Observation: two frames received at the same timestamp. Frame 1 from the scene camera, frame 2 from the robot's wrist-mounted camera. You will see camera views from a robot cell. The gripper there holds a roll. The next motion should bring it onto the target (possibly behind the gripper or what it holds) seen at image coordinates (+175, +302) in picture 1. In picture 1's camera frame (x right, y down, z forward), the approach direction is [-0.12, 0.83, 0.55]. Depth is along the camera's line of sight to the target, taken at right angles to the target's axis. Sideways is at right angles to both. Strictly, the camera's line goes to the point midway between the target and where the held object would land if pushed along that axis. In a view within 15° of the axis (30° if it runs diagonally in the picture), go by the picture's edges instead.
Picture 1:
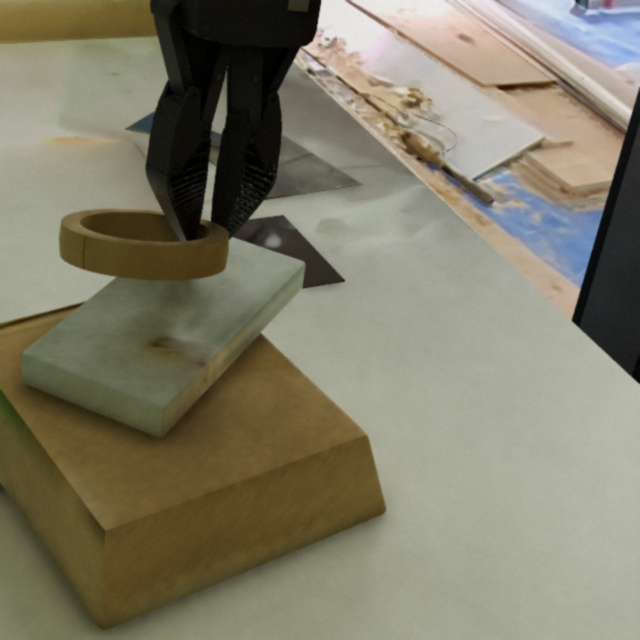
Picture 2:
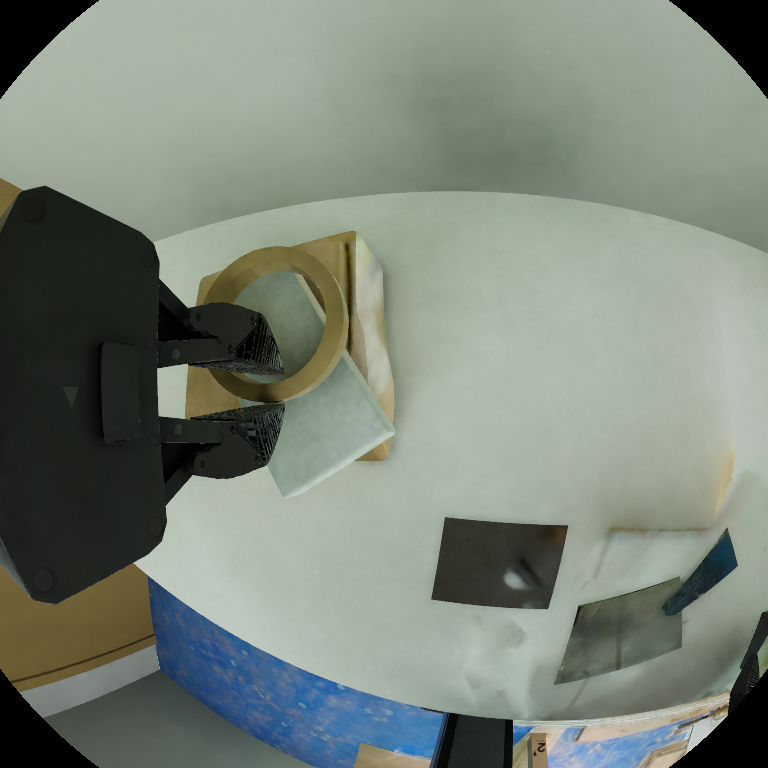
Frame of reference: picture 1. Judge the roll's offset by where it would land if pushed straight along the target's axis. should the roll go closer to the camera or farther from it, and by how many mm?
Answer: closer to the camera, 8.5 mm
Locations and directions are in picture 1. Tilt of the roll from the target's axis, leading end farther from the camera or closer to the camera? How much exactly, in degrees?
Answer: closer, 18 degrees
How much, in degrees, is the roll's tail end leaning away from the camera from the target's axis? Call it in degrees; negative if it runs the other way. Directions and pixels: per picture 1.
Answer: 18
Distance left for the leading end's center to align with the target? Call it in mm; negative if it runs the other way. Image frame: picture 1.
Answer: -20.1
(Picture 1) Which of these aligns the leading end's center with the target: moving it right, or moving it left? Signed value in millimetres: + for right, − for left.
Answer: 20.1
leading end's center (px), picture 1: (143, 259)
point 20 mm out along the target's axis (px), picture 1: (177, 273)
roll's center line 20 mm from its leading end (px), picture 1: (146, 226)
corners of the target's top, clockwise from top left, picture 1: (20, 351), (185, 219), (306, 260), (163, 407)
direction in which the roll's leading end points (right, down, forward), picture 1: [-0.11, 0.96, 0.27]
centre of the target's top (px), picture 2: (273, 357)
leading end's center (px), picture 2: (276, 326)
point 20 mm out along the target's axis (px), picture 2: (256, 350)
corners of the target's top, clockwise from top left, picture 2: (205, 309), (276, 243), (388, 431), (282, 499)
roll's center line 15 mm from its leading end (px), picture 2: (267, 322)
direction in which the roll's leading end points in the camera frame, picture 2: [0.04, 0.01, 1.00]
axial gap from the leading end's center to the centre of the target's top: 23.1 mm
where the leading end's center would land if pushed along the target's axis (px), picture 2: (294, 336)
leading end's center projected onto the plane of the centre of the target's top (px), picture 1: (142, 292)
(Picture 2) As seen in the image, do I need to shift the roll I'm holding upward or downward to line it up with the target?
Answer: downward
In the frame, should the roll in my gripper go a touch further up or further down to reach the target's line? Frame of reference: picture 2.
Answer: down
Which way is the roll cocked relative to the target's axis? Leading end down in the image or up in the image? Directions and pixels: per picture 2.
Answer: up
